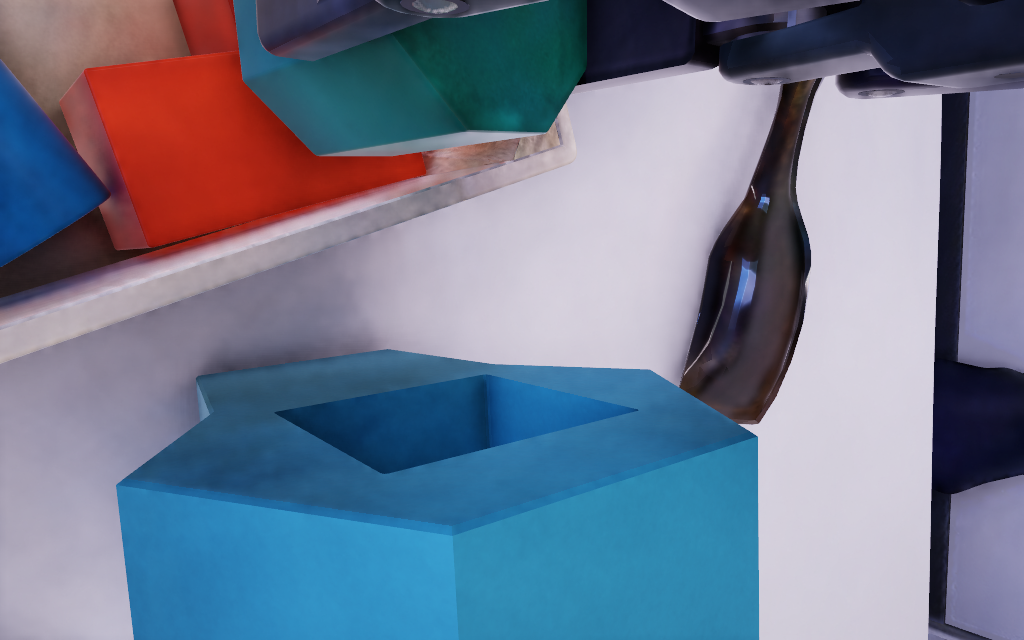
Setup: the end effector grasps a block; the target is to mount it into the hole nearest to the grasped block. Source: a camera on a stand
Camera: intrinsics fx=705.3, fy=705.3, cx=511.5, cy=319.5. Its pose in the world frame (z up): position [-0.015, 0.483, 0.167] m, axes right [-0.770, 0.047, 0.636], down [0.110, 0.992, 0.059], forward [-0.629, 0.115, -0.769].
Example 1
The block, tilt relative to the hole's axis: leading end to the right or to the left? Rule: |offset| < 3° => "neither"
neither
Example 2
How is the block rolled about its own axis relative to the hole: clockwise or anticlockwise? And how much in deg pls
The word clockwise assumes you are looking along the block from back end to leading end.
Anticlockwise, 10°
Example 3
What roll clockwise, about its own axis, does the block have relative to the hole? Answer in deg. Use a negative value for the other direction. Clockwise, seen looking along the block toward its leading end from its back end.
-10
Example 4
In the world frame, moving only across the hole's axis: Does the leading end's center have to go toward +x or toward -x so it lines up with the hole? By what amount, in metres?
-x, 0.0001 m
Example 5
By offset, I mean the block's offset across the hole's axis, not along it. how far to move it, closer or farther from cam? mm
closer, 2.2 mm
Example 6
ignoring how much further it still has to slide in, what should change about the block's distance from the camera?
make it closer
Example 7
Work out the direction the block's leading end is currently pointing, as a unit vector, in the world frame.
[-0.04, 1.00, -0.03]
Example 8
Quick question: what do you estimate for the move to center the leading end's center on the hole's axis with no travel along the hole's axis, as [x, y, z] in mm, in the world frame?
[-0.1, 0.0, 2.6]
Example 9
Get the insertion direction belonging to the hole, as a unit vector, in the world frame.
[0.00, 1.00, 0.00]
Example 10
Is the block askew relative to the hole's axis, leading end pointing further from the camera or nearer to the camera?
Further
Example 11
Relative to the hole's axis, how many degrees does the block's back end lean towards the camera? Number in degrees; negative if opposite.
3
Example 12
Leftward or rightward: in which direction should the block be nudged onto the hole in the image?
Rightward
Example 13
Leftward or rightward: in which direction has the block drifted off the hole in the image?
Leftward
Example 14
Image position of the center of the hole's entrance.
(448, 411)
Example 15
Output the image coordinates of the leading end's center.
(423, 145)
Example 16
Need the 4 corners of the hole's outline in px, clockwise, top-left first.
(272, 412), (486, 374), (640, 410), (383, 474)
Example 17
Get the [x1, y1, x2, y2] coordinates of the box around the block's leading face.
[306, 130, 555, 156]
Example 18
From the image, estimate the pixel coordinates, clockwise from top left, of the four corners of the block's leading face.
(306, 156), (458, 130), (555, 133), (398, 156)
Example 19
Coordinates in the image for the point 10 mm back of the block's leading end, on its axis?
(417, 80)
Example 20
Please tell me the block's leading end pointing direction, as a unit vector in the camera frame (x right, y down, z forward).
[0.06, 0.98, 0.17]
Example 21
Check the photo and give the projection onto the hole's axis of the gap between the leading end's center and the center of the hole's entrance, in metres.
0.0426 m
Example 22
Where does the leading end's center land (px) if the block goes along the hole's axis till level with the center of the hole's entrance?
(439, 408)
